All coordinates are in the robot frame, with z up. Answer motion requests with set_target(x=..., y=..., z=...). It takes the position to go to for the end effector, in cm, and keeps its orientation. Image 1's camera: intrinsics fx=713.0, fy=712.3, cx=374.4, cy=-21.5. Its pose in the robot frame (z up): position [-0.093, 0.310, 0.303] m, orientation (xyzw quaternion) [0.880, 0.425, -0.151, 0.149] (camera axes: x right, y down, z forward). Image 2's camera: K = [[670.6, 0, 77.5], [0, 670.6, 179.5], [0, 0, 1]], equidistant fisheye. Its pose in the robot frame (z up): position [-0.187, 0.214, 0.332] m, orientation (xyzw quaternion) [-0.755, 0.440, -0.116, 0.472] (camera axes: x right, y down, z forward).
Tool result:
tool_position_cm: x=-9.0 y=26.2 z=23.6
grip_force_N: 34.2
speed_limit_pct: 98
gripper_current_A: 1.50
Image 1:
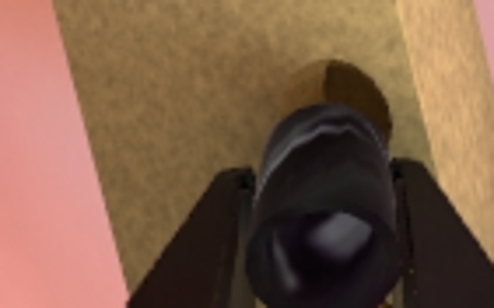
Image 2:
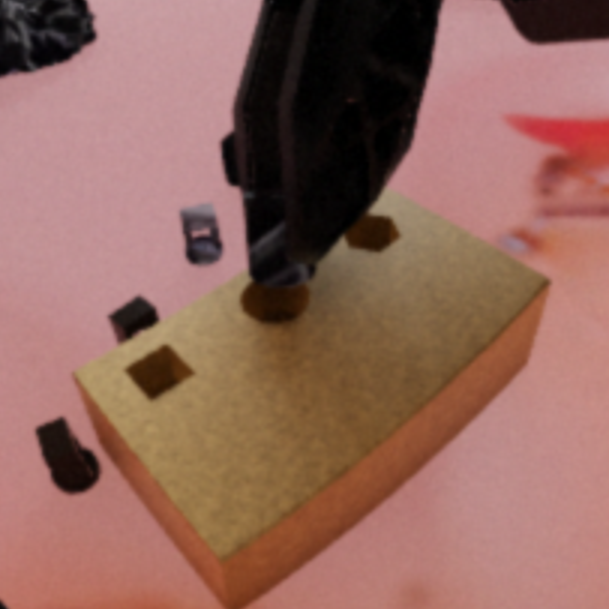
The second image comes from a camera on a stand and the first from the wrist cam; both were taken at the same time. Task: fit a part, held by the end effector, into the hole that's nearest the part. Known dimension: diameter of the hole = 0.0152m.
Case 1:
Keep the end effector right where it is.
set_target(x=-9.0, y=26.2, z=23.6)
